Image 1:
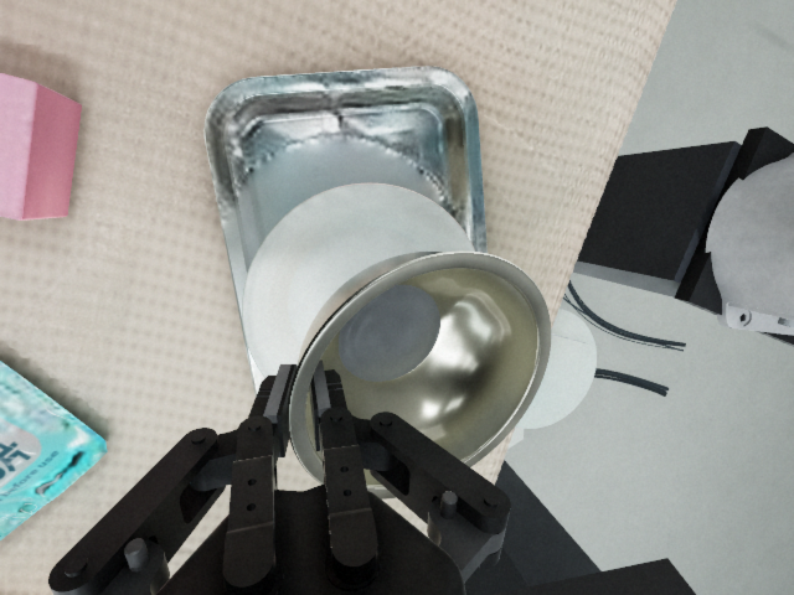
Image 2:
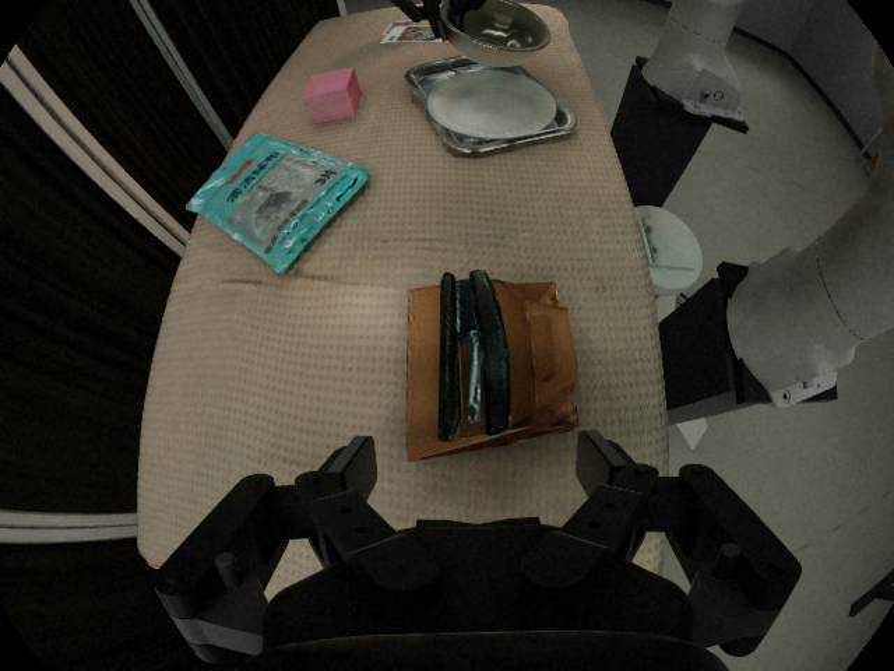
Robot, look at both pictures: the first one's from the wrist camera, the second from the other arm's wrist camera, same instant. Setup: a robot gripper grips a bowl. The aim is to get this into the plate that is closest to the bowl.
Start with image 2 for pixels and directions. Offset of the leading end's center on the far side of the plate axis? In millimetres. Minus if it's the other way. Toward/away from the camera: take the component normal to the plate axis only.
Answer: 4.1

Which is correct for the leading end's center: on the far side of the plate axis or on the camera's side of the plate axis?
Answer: far side

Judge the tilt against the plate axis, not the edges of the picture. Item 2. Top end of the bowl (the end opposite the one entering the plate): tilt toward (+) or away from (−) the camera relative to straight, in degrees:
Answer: 9.7°

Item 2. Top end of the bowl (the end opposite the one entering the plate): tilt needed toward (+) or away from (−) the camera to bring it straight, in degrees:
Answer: -9.7°

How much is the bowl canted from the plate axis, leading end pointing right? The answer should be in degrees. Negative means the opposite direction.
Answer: -13.3

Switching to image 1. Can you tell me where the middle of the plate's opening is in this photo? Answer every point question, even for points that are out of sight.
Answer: [373, 310]

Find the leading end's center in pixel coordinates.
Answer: [390, 334]

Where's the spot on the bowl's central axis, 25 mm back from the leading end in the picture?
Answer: [409, 357]

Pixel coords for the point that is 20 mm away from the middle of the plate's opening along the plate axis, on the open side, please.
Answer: [378, 317]

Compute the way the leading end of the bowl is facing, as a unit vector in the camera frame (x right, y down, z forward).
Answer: [-0.40, -0.42, 0.81]

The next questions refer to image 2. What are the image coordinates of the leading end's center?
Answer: [486, 50]

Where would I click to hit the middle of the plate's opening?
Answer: [492, 99]

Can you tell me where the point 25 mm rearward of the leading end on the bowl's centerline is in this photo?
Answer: [491, 36]

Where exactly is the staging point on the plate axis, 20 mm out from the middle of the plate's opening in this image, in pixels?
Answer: [492, 88]

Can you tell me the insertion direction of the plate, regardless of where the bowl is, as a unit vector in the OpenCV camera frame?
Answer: [0.07, 0.32, 0.94]

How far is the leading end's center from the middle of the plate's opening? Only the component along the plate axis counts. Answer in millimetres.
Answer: Unclear at this size: about 72 to 128 mm. A closer look would settle it.

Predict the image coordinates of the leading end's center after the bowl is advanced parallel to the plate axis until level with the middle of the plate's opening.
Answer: [486, 98]

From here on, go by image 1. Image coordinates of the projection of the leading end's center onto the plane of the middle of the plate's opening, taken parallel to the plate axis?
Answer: [364, 302]
